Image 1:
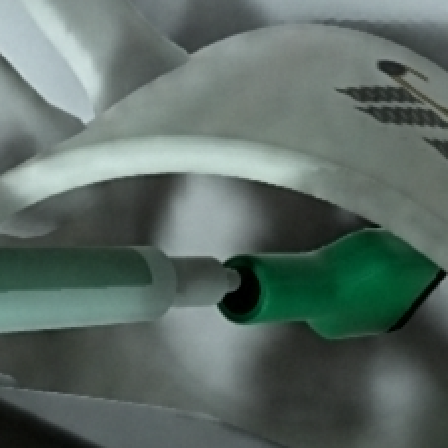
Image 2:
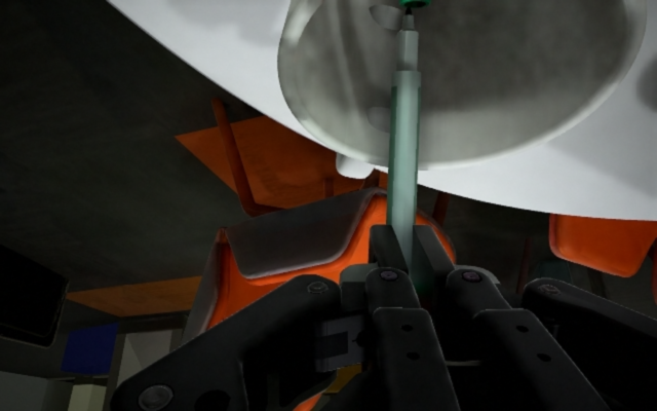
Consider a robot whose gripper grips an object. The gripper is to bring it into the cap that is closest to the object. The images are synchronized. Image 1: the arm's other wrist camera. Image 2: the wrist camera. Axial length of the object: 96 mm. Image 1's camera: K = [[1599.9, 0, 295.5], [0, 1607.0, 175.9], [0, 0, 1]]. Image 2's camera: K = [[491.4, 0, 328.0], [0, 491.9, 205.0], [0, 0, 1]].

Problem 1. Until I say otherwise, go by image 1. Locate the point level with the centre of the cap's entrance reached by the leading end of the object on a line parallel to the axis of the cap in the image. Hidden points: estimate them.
(247, 279)

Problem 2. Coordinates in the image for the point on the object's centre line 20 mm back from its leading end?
(154, 282)

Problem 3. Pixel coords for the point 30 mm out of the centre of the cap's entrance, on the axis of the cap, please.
(99, 298)

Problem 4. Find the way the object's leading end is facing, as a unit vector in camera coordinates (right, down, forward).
[0.57, 0.03, 0.82]

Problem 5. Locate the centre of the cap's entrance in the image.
(239, 289)

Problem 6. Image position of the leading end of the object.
(244, 279)

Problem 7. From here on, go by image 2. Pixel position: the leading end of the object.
(408, 6)

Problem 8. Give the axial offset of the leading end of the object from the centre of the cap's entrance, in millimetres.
1 mm

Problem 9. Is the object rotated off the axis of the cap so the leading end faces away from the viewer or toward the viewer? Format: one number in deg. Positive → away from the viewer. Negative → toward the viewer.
0

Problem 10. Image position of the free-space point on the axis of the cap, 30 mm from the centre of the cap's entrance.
(412, 96)

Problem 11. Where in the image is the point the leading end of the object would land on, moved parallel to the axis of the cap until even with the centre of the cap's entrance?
(408, 4)

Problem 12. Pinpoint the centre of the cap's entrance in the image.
(414, 4)

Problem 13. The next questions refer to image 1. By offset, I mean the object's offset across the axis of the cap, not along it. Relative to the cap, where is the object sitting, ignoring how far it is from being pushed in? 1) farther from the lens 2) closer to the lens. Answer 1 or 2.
2
